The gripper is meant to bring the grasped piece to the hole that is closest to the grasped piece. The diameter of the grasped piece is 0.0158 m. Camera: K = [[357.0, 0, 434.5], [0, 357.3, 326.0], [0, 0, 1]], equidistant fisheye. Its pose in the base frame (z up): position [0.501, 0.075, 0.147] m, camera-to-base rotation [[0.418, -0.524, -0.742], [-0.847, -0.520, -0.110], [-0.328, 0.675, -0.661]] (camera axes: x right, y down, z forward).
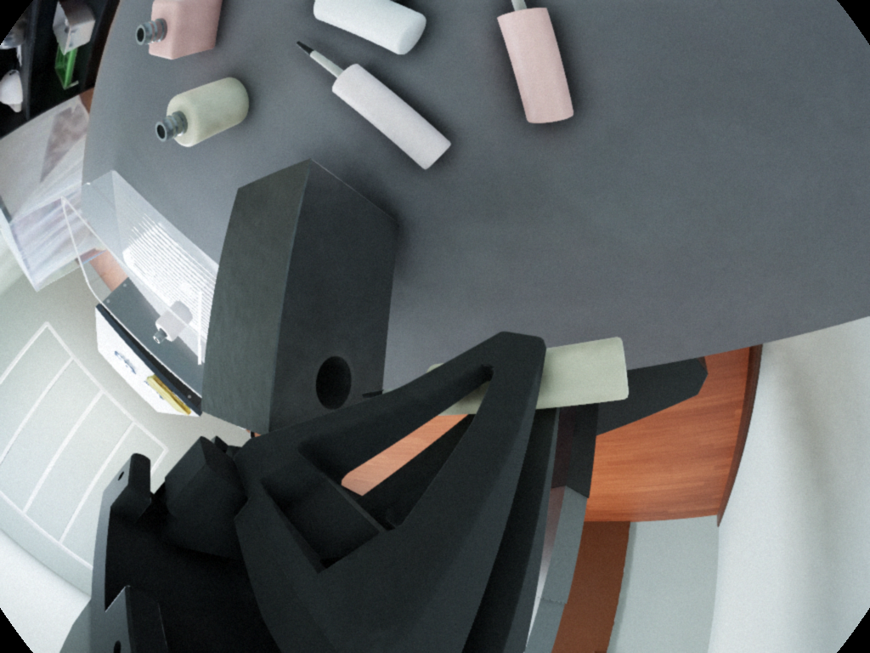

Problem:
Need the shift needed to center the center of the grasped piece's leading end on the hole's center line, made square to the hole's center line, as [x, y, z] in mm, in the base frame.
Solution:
[-0.9, -0.9, -4.6]
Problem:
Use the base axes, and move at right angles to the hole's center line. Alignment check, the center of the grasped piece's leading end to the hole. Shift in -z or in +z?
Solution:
-z
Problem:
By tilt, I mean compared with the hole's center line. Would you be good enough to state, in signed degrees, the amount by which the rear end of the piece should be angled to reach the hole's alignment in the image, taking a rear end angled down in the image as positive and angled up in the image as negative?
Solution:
+9.0°
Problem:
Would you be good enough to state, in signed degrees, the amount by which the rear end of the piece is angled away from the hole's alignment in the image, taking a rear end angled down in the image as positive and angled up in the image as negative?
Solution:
-9.0°
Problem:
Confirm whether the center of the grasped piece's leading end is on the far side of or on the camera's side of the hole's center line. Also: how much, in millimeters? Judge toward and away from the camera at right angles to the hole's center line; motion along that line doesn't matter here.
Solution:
3.6 mm to the camera's side
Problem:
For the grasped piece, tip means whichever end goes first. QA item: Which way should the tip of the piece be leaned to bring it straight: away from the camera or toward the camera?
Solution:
The tip should be leaned 7.3° toward the camera.
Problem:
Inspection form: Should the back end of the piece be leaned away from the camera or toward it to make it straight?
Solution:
The back end should be leaned 7.3° away from the camera.
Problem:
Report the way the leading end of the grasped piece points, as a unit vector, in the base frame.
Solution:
[-0.81, 0.58, 0.06]
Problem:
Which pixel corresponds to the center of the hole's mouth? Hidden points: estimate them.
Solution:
(334, 382)
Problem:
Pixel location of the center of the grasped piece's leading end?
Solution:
(363, 395)
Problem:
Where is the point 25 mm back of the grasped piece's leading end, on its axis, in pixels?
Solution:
(421, 391)
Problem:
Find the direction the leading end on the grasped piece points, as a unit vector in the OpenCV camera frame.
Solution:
[-0.85, 0.17, 0.50]
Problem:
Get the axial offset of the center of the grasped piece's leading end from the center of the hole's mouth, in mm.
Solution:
17.5
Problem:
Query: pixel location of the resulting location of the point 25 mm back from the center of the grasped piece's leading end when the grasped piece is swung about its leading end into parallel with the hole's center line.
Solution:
(426, 404)
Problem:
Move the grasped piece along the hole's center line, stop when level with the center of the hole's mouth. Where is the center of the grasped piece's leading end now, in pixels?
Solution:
(327, 389)
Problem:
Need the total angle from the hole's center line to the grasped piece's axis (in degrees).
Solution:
11.6
